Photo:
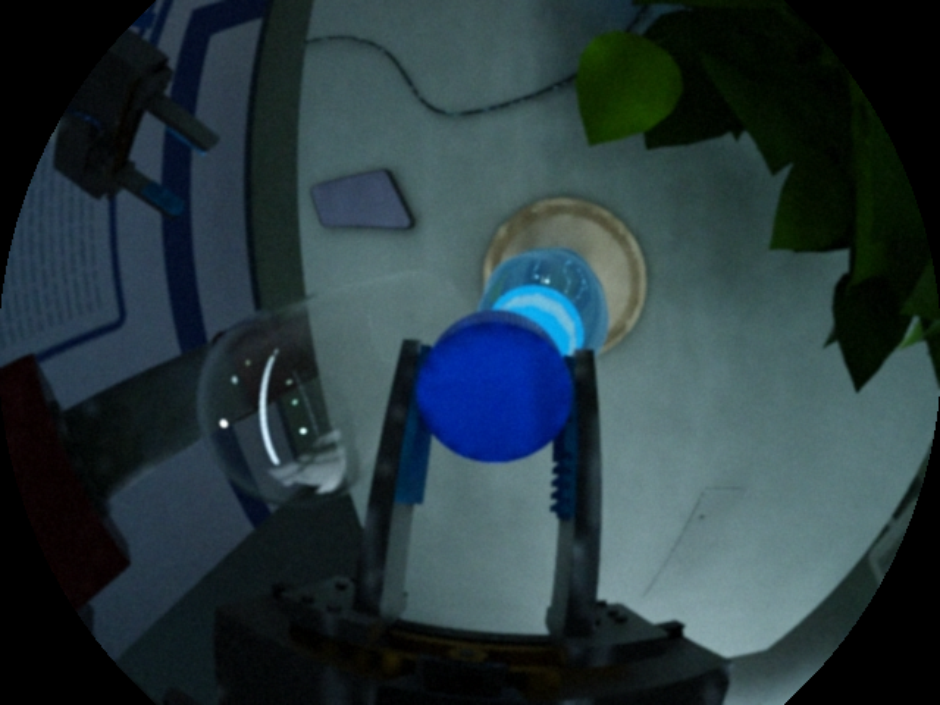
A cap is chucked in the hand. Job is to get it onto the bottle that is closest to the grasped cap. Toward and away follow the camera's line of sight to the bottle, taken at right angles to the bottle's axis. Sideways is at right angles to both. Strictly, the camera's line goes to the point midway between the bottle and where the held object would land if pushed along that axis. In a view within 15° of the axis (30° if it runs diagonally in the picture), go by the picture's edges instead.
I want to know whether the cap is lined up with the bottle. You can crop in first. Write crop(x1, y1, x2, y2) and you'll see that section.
crop(370, 240, 630, 500)
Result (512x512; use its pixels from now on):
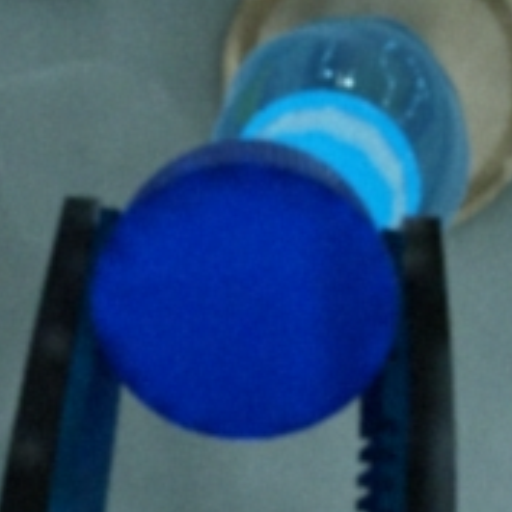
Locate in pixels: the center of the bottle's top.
(307, 217)
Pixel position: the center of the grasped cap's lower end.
(248, 263)
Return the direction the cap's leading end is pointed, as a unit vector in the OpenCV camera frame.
[0.10, -0.31, 0.94]
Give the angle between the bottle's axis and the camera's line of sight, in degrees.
21°
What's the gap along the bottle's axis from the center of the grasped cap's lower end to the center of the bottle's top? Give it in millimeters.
20.8 mm
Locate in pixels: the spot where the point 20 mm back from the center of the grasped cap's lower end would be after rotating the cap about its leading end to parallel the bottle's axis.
(210, 321)
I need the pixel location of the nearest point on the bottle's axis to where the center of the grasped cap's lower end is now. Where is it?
(286, 259)
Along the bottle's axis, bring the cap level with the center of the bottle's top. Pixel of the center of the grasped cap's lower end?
(275, 221)
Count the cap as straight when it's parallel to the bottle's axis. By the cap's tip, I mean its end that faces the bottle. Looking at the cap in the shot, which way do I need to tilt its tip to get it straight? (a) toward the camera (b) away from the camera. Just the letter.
a
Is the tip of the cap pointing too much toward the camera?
No
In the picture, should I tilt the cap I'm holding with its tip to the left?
No
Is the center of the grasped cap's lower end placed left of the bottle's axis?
Yes
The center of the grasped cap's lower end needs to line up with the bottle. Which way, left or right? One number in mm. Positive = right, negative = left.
4.9
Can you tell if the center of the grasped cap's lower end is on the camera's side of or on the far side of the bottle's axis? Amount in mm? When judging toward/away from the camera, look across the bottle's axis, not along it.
Far side, 3.9 mm
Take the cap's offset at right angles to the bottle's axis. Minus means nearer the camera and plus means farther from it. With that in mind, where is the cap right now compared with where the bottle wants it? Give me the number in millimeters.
+3.9 mm
